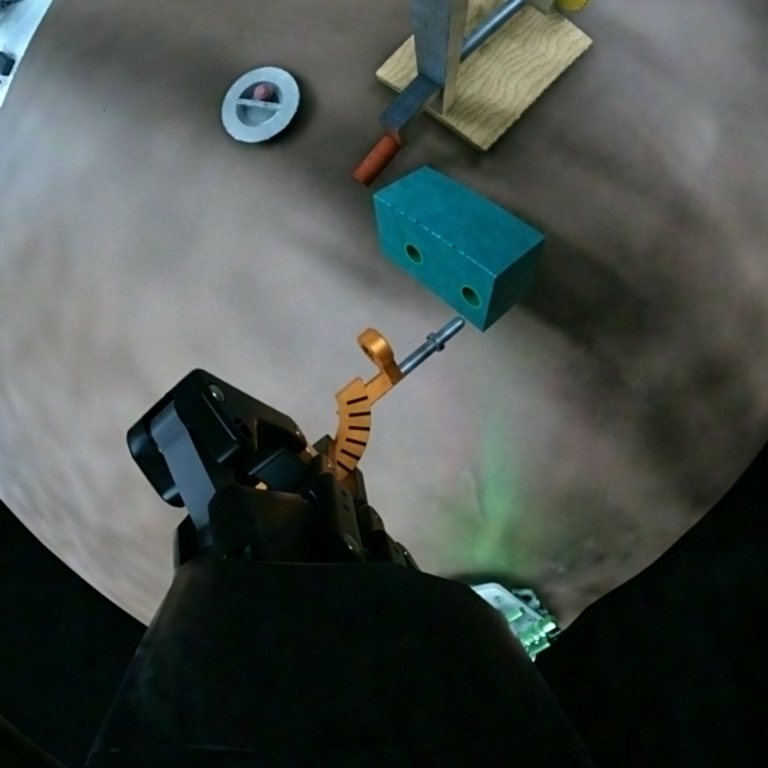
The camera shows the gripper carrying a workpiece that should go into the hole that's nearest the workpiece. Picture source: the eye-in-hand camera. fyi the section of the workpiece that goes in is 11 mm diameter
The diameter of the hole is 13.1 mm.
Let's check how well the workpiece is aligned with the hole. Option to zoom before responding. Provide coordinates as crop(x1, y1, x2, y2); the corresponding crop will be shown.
crop(410, 240, 520, 350)
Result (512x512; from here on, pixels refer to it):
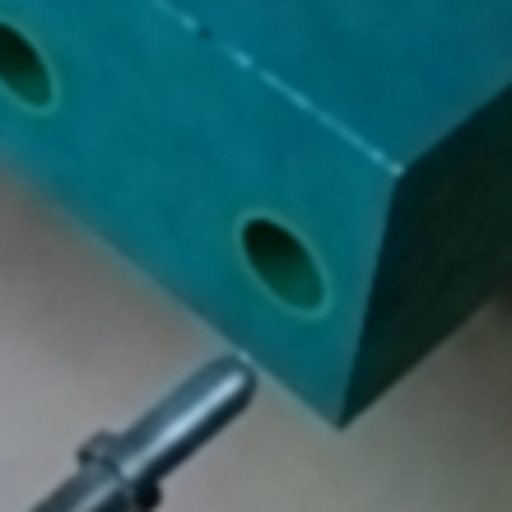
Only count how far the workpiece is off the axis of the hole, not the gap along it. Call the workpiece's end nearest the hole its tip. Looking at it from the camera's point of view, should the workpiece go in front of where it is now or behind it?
behind
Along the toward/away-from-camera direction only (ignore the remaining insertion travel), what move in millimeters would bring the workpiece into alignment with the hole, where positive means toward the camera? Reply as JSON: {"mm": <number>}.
{"mm": -2.6}
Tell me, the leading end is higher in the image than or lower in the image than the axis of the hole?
lower
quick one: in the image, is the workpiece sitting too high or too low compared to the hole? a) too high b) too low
b
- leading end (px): (244, 371)
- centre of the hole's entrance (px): (282, 264)
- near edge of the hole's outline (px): (304, 246)
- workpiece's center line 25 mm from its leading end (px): (88, 501)
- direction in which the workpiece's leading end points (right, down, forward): [0.76, -0.64, 0.15]
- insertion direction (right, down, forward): [0.75, -0.62, 0.21]
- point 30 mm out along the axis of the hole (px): (108, 405)
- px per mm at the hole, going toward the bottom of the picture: 8.3
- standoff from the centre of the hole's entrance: 14.9 mm
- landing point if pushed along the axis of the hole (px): (327, 301)
